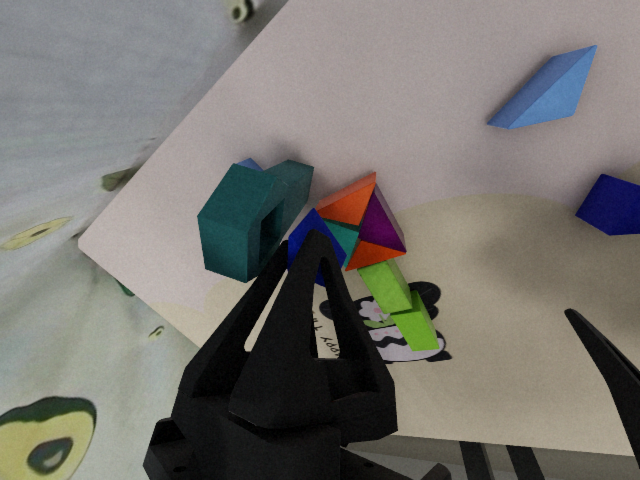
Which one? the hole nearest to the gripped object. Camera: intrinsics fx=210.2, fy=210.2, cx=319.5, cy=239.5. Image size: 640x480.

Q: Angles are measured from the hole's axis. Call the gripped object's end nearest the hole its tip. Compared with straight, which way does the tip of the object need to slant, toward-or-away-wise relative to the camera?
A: Toward the camera

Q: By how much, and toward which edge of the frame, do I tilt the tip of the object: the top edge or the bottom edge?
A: 3° toward the bottom edge

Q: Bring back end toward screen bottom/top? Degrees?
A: Toward screen top, 3°

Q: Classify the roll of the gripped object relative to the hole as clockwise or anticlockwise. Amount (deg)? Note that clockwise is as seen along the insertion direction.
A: 8° anticlockwise

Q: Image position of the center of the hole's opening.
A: (272, 230)

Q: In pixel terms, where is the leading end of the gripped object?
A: (299, 239)

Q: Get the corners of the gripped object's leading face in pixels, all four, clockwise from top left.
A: (312, 206), (308, 241), (286, 271), (287, 235)

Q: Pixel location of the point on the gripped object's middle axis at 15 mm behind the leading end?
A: (324, 248)

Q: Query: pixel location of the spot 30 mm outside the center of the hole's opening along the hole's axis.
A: (323, 247)

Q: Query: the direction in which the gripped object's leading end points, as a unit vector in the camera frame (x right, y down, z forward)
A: [-0.91, -0.35, 0.21]

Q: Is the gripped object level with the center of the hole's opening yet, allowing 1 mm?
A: No

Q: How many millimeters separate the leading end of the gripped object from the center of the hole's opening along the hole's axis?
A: 16 mm

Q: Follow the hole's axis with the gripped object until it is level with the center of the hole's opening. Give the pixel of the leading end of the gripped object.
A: (273, 230)

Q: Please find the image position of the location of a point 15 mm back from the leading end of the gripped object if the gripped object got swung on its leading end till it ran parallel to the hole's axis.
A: (325, 247)
